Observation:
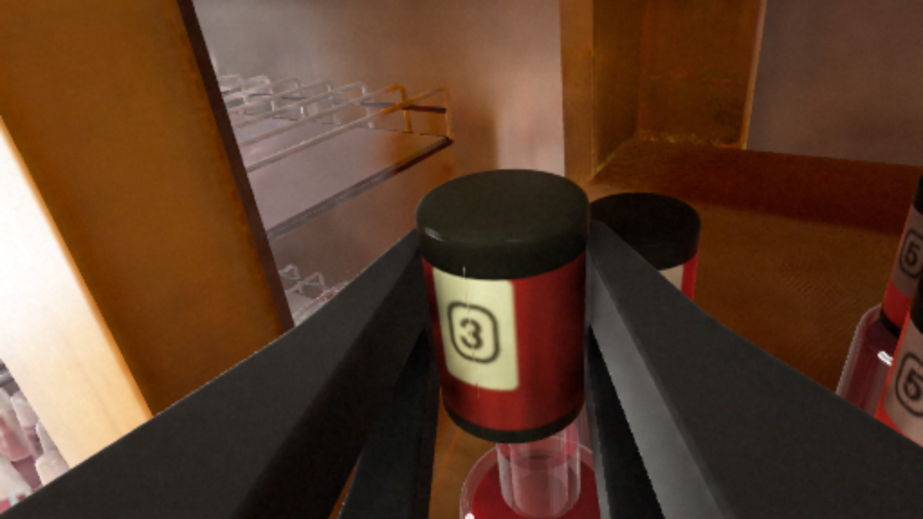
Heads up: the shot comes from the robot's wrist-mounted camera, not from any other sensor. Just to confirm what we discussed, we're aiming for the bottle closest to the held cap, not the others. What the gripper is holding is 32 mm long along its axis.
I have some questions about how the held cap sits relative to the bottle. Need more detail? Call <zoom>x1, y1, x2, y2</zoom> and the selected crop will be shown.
<zoom>300, 29, 790, 519</zoom>
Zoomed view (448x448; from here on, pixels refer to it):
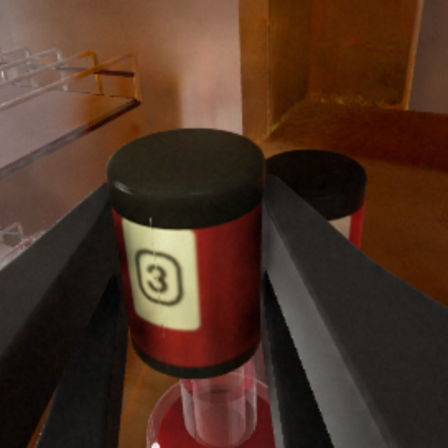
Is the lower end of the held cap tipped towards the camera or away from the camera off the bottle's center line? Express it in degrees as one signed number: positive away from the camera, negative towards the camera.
-0.9
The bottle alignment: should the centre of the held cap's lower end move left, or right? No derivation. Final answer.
Right
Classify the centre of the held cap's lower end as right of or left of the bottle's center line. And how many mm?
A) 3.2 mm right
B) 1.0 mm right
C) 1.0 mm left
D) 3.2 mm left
D
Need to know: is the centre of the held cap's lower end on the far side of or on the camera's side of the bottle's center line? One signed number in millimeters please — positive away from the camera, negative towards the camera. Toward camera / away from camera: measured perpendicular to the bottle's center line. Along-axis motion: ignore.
+1.5
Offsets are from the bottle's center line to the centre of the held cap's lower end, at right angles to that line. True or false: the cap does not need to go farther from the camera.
True
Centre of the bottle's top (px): (217, 372)
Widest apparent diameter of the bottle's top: 77 px
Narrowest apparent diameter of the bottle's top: 58 px
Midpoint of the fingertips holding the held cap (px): (189, 210)
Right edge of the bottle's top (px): (256, 371)
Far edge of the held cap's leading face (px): (193, 289)
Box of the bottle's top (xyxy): [179, 345, 256, 403]
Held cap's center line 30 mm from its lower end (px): (184, 166)
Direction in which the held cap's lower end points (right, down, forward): [0.09, 0.87, 0.49]
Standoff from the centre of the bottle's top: 8.7 mm
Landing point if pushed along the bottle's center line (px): (198, 367)
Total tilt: 1.1°
